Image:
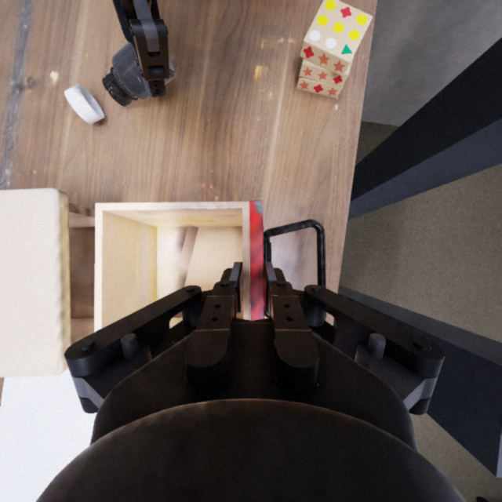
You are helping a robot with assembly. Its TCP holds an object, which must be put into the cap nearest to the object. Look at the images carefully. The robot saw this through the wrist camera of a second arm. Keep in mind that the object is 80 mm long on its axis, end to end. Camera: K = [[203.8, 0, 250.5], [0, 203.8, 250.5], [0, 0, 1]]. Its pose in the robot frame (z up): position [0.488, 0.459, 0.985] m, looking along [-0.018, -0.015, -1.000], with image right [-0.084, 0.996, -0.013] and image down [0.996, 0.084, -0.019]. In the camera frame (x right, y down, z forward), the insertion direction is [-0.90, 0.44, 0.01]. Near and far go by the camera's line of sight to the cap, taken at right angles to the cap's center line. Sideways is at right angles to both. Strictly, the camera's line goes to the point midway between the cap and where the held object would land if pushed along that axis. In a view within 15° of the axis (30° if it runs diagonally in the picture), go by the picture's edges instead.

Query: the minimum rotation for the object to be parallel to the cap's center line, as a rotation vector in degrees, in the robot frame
[-15, -9, 5]
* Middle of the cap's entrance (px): (92, 101)
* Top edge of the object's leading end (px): (102, 78)
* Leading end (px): (115, 92)
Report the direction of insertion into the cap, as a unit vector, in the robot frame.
[0.51, -0.86, 0.00]
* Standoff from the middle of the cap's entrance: 29.6 mm
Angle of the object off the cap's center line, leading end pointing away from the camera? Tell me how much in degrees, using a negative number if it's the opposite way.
15.7
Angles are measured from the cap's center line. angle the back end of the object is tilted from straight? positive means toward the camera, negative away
+15.7°
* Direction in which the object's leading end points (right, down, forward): [-0.89, 0.35, 0.31]
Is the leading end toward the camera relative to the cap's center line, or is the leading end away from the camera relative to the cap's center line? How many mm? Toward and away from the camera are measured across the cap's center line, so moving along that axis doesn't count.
Can't tell exactly from this view: somewhere between 13.0 mm toward and 6.0 mm away. I'd look again from closer, or from another side.
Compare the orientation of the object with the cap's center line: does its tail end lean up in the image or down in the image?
Up
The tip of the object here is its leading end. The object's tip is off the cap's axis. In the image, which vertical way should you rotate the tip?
Up
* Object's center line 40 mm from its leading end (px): (137, 73)
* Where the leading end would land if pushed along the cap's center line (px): (94, 103)
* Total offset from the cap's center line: 4.5 mm
